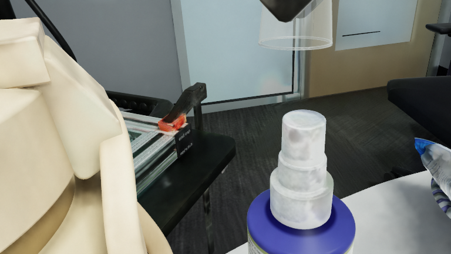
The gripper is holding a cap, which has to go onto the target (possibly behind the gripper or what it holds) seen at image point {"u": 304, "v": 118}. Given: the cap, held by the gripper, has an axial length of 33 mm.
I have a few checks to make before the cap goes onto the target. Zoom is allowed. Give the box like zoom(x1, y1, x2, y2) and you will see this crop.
zoom(230, 0, 420, 190)
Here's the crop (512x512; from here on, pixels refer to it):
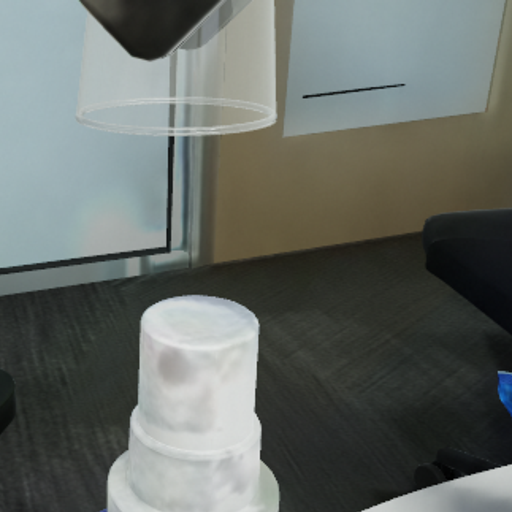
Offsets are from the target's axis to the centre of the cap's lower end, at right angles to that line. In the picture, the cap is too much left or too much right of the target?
Too much left
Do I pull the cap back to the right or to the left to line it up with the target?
right
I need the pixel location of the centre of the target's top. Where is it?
[199, 319]
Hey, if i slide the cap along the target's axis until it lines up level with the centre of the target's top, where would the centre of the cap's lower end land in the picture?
[168, 309]
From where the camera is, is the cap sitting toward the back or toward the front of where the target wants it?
back
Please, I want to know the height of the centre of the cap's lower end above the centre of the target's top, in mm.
29.6
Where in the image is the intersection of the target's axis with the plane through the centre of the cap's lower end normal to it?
[208, 123]
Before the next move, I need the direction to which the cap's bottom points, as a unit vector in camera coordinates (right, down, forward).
[0.03, 0.92, 0.38]
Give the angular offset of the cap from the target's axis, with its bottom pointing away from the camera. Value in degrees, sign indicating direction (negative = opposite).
-6
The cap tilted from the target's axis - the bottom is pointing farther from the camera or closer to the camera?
Closer
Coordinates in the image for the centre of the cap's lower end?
[173, 118]
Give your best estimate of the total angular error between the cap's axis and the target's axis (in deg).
6
